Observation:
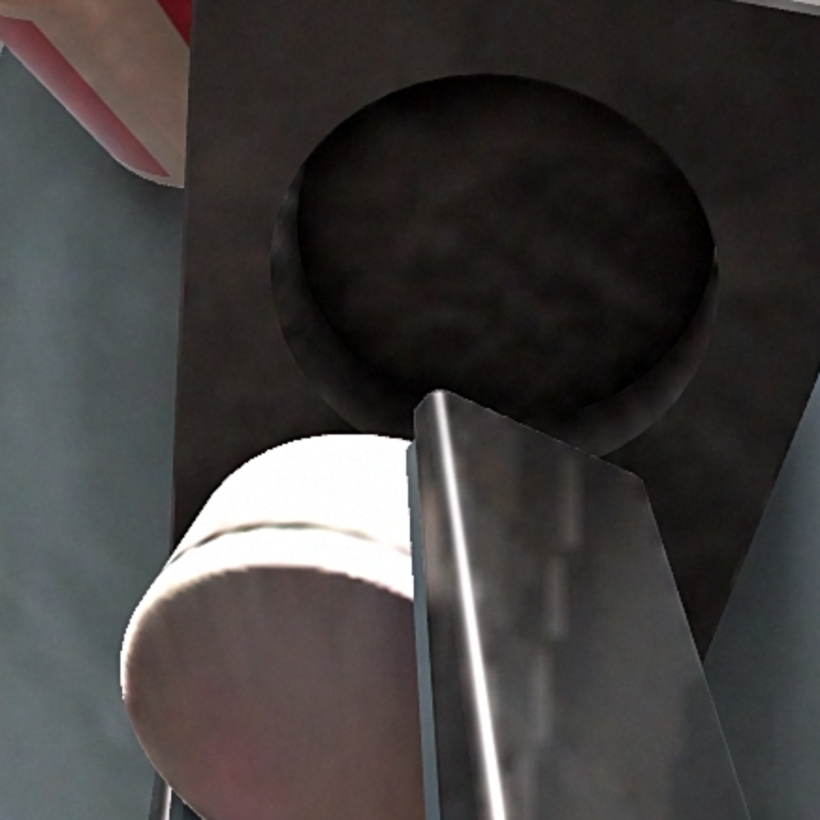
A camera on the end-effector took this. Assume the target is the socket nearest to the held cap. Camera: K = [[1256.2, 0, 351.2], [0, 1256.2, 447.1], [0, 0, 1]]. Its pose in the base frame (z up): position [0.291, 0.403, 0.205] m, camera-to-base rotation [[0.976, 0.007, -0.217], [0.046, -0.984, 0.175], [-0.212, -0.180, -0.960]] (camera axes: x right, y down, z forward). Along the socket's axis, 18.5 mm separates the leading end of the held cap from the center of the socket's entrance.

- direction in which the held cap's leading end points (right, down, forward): [0.29, -0.53, 0.80]
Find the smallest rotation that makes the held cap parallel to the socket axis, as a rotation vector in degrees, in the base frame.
[2, 3, 3]
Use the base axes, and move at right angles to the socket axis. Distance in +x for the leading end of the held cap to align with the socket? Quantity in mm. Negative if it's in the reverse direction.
9.1
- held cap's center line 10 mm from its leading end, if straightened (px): (368,675)
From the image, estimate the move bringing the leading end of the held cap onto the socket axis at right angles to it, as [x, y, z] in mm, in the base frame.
[9.1, 17.4, 17.4]
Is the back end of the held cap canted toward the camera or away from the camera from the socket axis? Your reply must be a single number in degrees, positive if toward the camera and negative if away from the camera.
1
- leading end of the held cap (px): (387,604)
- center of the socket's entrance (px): (486,295)
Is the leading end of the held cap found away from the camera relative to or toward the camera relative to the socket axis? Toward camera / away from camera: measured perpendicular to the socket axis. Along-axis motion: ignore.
away
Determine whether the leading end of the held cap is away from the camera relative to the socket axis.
yes
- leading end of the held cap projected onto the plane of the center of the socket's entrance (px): (417,494)
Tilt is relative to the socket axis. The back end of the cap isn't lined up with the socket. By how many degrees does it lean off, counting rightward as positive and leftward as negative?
-5°
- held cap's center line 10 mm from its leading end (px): (359,672)
